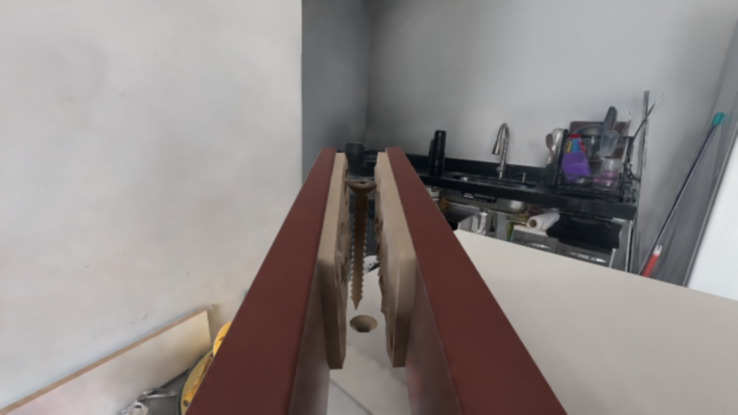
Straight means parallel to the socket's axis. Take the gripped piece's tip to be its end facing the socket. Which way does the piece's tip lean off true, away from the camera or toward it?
Away

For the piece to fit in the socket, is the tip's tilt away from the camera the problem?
Yes

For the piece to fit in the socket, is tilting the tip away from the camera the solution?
No

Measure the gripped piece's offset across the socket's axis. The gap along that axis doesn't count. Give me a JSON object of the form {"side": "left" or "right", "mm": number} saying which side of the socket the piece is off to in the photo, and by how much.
{"side": "left", "mm": 2.4}

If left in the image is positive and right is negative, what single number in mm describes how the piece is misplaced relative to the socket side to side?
+2.4 mm

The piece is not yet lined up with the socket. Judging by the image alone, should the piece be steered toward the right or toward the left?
Toward the right

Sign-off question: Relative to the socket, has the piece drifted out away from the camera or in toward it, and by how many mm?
Out away from the camera, 1.7 mm
